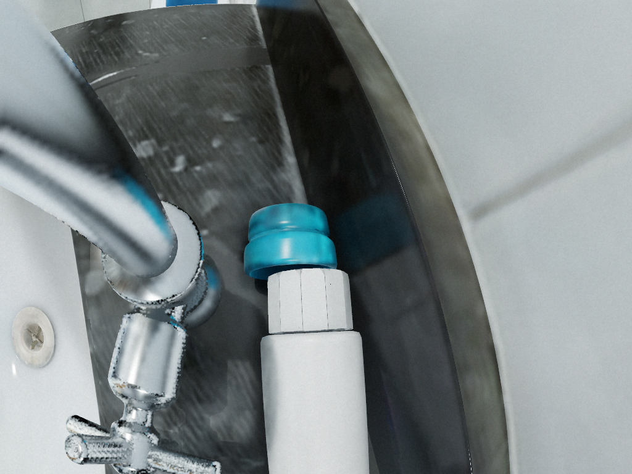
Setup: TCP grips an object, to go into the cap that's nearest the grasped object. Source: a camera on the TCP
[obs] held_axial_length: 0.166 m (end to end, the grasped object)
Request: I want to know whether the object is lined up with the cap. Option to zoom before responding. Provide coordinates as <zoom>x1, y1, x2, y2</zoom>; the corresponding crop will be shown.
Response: <zoom>140, 144, 470, 474</zoom>
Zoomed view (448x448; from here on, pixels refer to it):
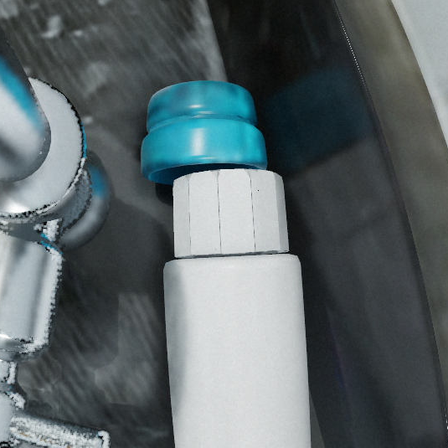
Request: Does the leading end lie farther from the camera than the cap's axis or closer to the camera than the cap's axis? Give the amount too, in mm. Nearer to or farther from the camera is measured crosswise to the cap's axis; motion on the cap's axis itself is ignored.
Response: closer, 2.1 mm
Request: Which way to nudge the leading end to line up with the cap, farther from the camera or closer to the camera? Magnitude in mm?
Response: farther, 2.1 mm
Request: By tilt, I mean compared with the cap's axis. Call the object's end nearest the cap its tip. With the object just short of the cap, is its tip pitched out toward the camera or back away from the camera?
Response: Back away from the camera
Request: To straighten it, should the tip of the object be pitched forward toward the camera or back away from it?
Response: The tip should be pitched forward toward the camera.
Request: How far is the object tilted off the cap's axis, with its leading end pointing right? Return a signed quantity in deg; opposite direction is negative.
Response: 1
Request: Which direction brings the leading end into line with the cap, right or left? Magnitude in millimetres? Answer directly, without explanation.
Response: left, 6.8 mm
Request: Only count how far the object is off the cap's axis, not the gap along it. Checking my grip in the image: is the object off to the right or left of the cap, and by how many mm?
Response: Right, 6.8 mm
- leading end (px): (227, 182)
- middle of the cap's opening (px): (204, 175)
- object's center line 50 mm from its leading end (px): (236, 347)
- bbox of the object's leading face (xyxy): [173, 168, 282, 192]
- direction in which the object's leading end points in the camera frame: [-0.06, -0.94, 0.35]
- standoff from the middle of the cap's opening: 3.0 mm
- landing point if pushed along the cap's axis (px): (226, 172)
